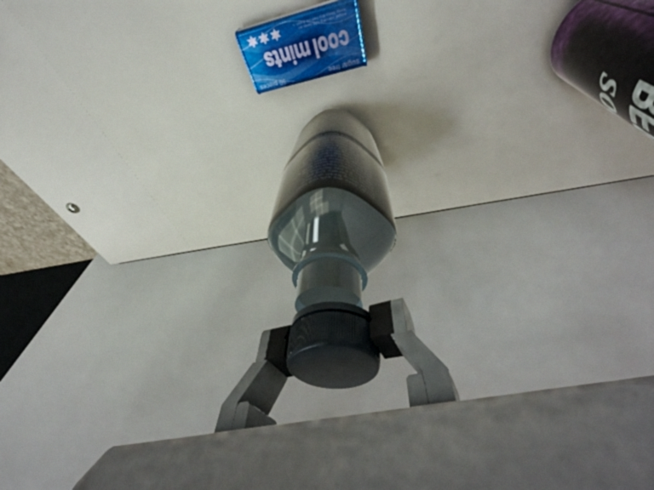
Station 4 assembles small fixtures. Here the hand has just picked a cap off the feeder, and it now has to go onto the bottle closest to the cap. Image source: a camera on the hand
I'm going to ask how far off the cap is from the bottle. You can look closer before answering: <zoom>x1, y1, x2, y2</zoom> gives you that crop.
<zoom>260, 240, 400, 380</zoom>
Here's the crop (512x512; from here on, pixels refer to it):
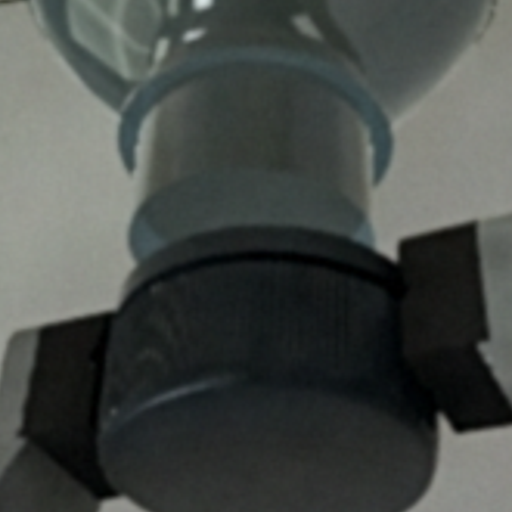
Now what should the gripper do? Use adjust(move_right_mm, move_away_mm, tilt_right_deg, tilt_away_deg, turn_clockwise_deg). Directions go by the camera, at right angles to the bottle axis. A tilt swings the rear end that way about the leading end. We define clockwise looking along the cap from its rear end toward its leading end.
adjust(-3.0, 1.5, 1, 2, 0)
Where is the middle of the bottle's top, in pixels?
(250, 246)
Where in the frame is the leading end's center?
(272, 324)
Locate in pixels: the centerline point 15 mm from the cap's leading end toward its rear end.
(268, 438)
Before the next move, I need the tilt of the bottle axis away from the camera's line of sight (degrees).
55 degrees
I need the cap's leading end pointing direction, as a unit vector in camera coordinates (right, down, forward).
[0.05, -0.67, 0.74]
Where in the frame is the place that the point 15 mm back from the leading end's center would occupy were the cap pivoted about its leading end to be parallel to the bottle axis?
(270, 441)
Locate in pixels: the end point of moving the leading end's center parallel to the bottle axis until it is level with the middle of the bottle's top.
(274, 240)
